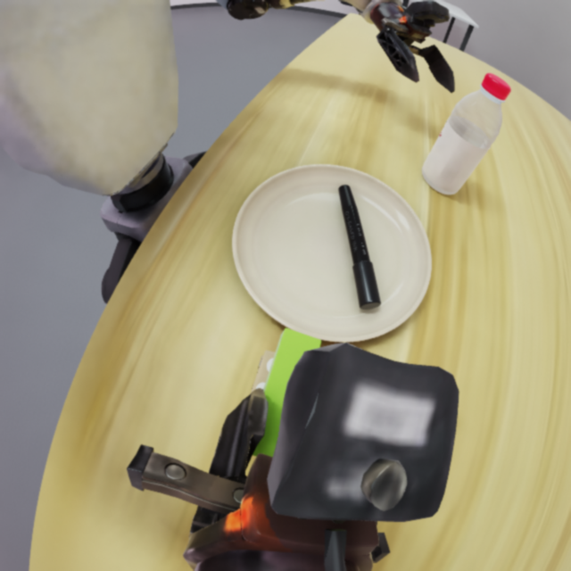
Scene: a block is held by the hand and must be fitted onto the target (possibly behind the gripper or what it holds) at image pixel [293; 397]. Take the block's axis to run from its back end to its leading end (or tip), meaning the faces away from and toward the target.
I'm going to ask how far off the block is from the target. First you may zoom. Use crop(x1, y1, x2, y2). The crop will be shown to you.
crop(150, 270, 370, 490)
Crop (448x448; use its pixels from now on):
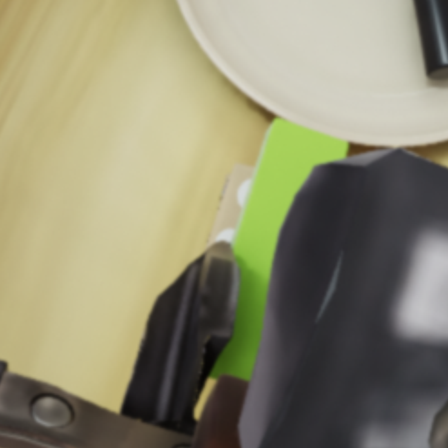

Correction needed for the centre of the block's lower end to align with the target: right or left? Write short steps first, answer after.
Leading end at [267, 257], target at [291, 259]
Gap along the axis ≈ 20.2 mm
Pushed straight on, it lands at [265, 257]
Its miss has a component of 25.5 px left
Scale that way ≈ 3.17 px/mm
Offset = 25.5 / 3.17 = 8.0 mm
Answer: right
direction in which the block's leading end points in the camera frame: [-0.20, 0.44, 0.88]
